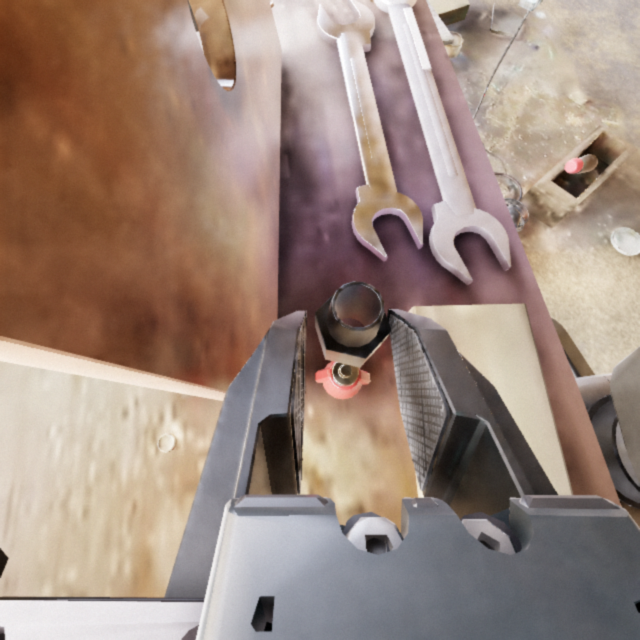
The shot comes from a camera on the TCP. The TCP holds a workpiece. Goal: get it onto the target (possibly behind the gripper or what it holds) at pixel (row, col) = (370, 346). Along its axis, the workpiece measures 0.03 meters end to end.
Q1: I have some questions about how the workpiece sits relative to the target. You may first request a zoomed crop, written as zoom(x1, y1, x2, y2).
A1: zoom(300, 290, 420, 410)
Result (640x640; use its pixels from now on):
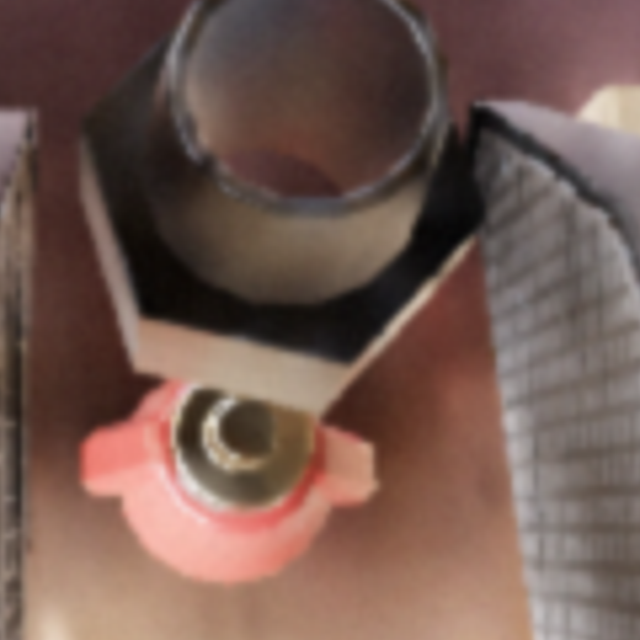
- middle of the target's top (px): (245, 428)
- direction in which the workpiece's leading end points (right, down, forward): [0.00, 0.32, 0.95]
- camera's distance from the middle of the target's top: 13.1 cm
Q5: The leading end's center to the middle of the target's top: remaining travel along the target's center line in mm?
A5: Hard to tell from nearly end-on: probably 10 to 24 mm. A side view would settle it.
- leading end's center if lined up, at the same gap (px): (263, 391)
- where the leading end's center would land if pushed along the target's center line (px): (243, 291)
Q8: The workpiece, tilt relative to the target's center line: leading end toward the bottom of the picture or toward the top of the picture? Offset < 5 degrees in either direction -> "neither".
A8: neither
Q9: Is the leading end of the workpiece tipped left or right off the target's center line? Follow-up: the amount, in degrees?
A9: 0 degrees
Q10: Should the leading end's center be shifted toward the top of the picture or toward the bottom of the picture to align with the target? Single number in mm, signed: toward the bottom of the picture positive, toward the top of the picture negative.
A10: 10.4
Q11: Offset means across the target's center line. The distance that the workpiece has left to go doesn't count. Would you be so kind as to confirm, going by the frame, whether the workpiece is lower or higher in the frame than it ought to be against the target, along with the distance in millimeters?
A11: Higher, 10.4 mm
